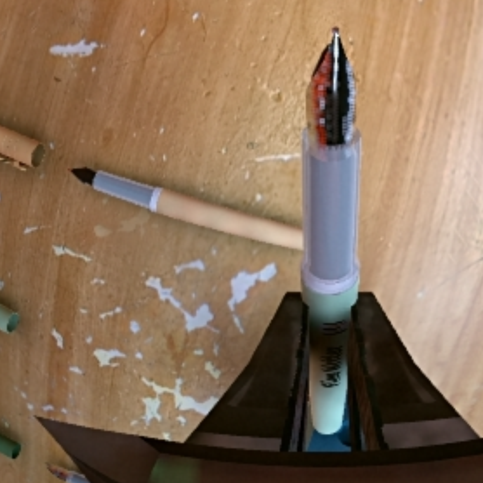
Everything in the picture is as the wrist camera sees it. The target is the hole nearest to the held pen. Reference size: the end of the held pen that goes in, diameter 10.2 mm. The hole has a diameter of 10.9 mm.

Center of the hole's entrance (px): [353, 433]
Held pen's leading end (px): [327, 422]
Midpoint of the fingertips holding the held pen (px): [328, 307]
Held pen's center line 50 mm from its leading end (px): [328, 347]
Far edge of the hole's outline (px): [357, 419]
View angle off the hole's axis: 21°
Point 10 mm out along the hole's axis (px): [357, 422]
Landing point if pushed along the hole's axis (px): [326, 427]
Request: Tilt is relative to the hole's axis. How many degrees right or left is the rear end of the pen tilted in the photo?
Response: 3° left.
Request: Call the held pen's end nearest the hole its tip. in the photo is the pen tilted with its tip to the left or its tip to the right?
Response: right
